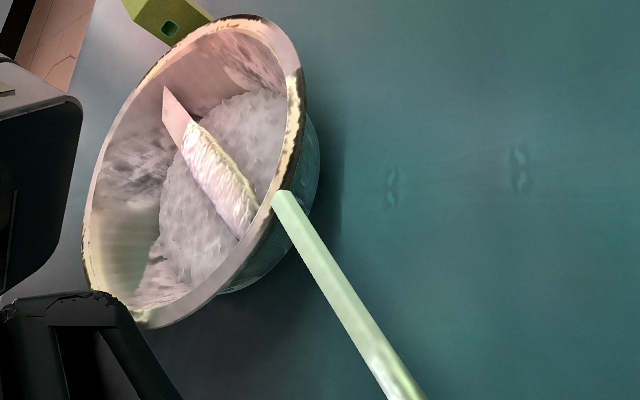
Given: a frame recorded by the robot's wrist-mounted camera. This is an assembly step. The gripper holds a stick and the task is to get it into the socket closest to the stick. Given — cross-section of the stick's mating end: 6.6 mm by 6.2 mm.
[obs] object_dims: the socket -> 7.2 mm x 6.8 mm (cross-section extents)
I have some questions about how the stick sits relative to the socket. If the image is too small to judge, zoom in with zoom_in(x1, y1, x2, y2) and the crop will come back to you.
zoom_in(20, 0, 380, 360)
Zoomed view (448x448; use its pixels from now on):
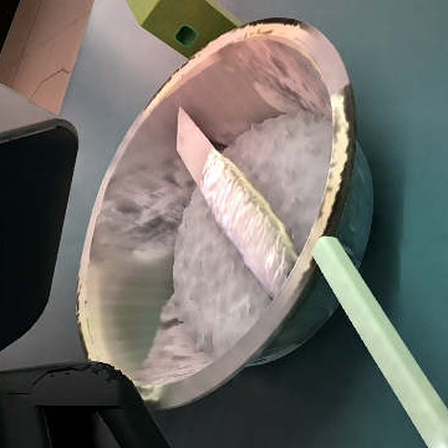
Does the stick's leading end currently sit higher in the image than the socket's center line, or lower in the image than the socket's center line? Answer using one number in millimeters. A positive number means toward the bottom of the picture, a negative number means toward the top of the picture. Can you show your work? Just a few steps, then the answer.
Leading end at (323, 244), socket at (186, 35)
Gap along the axis ≈ 143.3 mm
Pushed straight in, it lands at (177, 23)
Its miss has a component of 14.1 px toward the top of the picture
Scale that way ≈ 2.45 px/mm
Offset = 14.1 / 2.45 = 5.8 mm
So: -5.8
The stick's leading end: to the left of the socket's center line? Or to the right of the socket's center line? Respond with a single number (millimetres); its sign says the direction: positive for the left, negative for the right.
2.2
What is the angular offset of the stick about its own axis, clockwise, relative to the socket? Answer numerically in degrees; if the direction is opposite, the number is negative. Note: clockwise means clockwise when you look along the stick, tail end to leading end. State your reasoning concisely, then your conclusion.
Across its leading end, its midline runs from (318, 254) to (329, 235)
Matched to the socket, that would run from (315, 253) to (331, 236)
So it's rolled about 16° anticlockwise
So: -16
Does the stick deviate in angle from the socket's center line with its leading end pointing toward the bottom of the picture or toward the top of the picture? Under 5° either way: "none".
none
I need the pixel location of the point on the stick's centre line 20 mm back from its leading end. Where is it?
(360, 300)
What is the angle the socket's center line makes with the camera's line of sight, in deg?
25
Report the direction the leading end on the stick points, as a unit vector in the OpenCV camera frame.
[-0.48, -0.64, 0.61]
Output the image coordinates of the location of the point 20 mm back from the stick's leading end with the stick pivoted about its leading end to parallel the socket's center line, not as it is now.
(360, 301)
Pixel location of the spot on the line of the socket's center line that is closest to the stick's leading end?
(332, 257)
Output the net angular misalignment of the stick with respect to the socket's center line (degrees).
0
